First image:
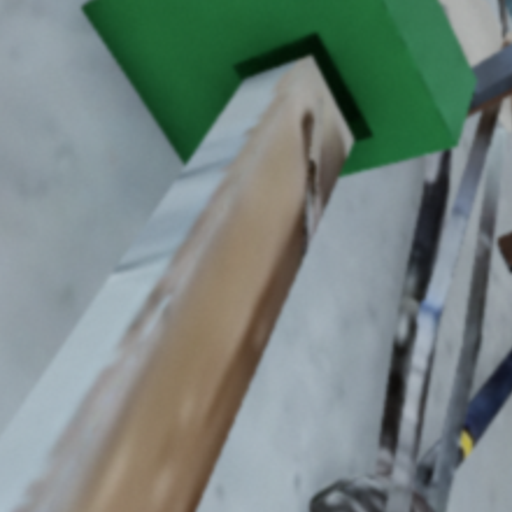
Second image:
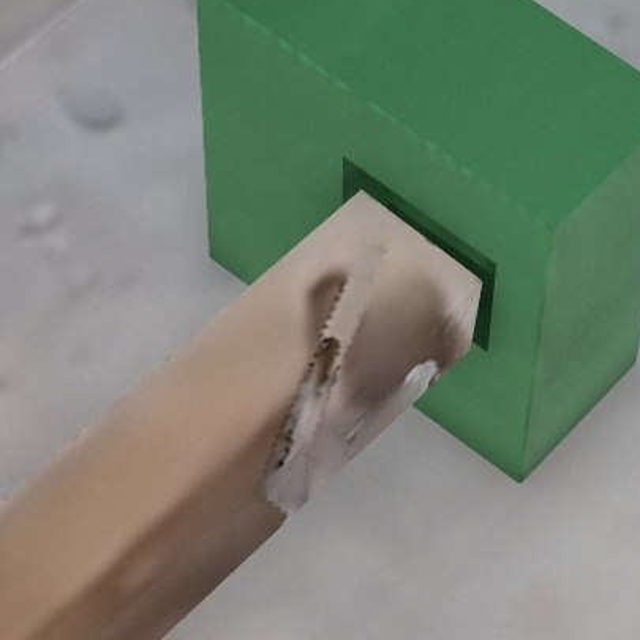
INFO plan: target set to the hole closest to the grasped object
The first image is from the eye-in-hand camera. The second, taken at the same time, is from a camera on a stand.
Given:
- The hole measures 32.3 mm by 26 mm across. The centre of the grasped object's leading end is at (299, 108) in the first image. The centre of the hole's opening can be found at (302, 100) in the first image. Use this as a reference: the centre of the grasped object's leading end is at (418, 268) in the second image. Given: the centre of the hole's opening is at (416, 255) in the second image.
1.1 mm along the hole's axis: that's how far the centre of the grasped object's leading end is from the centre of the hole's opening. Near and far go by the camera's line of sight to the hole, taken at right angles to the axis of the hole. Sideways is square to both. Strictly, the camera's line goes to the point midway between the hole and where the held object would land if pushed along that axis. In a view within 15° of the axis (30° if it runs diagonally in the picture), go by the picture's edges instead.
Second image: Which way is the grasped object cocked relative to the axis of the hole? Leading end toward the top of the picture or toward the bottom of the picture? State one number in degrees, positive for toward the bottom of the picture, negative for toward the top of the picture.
3

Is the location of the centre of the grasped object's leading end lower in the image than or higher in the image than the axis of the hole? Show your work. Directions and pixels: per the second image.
Leading end at (418, 268), hole at (416, 255)
Gap along the axis ≈ 1.1 mm
Pushed straight in, it lands at (422, 264)
Its miss has a component of 10.8 px toward the bottom of the picture
Scale that way ≈ 6.07 px/mm
Offset = 10.8 / 6.07 = 1.8 mm
=> lower
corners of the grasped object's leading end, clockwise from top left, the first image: (245, 77), (312, 53), (354, 139), (288, 158)
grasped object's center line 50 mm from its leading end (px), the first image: (232, 217)
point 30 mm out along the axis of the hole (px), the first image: (264, 165)
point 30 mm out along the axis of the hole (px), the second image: (295, 371)
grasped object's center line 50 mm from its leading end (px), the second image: (201, 453)
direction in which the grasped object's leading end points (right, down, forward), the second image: [0.64, -0.58, 0.50]
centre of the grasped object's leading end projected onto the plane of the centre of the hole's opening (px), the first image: (301, 106)
